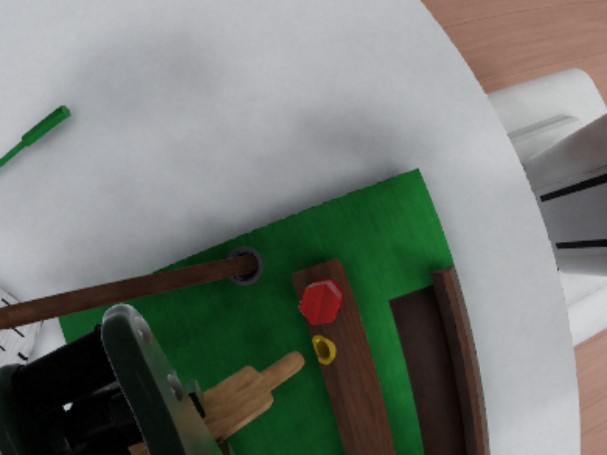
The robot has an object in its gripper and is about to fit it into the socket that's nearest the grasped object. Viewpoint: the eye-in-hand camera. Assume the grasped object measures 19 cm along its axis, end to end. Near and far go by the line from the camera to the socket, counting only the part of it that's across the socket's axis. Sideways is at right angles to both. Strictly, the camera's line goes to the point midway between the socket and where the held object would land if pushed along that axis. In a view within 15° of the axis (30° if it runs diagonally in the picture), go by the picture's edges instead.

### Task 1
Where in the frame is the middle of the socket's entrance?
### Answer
(322, 349)

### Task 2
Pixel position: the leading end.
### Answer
(299, 357)

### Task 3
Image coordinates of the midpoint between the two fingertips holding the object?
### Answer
(192, 429)

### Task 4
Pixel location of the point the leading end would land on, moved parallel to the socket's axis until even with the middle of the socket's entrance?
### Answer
(330, 342)

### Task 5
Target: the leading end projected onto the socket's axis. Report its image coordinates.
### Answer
(292, 364)

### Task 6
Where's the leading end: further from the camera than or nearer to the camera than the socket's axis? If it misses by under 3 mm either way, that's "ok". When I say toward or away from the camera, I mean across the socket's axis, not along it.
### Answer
Nearer

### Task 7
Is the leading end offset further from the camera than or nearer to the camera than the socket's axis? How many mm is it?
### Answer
Nearer, 7.4 mm
